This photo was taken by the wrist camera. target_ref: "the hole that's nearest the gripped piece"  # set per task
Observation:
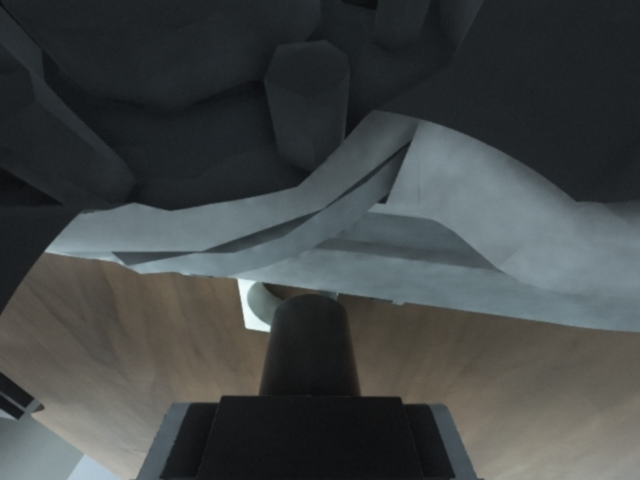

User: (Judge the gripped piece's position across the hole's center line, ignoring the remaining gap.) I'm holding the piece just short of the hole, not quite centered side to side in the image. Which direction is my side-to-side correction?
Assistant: Leftward.
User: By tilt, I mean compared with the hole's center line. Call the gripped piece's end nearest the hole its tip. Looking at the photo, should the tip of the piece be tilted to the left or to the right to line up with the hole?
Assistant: To the right.
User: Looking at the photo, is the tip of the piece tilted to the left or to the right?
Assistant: To the left.
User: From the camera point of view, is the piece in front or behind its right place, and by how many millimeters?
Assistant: In front, 4.0 mm
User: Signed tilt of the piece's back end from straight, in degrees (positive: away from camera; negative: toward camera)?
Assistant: -9°
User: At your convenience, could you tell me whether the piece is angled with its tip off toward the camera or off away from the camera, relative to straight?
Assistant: Away
